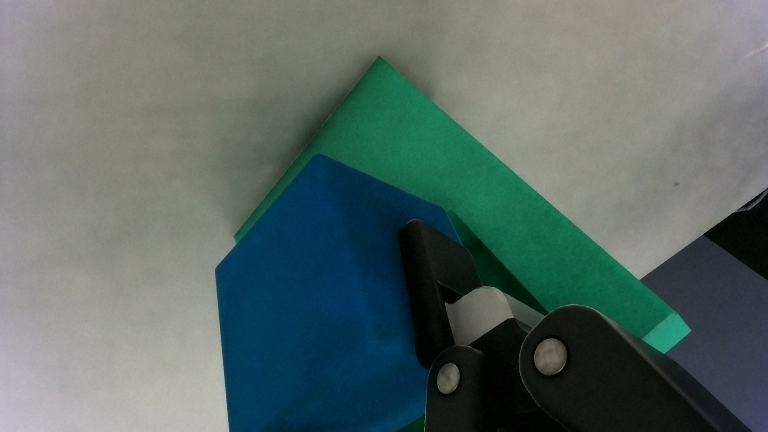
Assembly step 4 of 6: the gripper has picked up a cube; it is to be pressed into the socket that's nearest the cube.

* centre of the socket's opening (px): (441, 323)
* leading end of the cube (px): (416, 319)
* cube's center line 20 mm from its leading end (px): (368, 311)
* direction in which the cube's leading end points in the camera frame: [0.70, 0.26, 0.67]
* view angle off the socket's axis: 29 degrees
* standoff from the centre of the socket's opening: 8.4 mm
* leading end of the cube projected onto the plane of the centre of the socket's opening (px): (430, 322)
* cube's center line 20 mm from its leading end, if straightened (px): (376, 311)
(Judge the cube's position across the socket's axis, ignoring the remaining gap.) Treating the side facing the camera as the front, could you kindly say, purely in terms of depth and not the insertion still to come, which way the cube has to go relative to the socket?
Toward the front
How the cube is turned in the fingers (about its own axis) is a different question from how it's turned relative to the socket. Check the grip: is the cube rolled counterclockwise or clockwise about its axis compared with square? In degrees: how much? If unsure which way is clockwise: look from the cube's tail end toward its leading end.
1 degree clockwise
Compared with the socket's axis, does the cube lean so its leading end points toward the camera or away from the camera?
toward
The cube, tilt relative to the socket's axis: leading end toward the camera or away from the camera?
toward
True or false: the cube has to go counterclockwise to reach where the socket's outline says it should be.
True.
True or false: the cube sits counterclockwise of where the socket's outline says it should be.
False.
